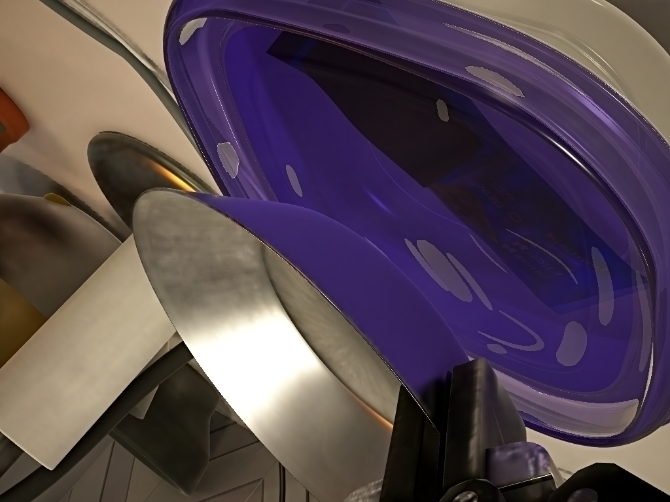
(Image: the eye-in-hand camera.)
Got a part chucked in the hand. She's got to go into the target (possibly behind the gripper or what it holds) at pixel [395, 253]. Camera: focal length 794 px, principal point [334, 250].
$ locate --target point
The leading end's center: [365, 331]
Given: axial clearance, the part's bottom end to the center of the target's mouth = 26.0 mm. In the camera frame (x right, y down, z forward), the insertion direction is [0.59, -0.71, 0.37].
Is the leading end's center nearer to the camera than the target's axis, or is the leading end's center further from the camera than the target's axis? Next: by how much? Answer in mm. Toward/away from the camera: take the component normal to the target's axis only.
nearer, 2.2 mm
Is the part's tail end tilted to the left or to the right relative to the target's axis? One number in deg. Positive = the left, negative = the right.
9
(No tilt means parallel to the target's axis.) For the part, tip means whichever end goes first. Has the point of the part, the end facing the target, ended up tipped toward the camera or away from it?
Away from it
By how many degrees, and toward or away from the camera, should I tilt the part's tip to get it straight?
4 degrees, toward the camera.
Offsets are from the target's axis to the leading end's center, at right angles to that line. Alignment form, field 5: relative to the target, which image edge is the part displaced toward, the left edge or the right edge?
Right edge
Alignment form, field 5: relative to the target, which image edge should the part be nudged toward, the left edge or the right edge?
Left edge
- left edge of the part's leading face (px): [260, 220]
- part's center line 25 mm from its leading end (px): [302, 389]
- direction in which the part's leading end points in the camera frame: [0.70, -0.58, 0.42]
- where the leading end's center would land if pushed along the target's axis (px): [416, 265]
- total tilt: 10°
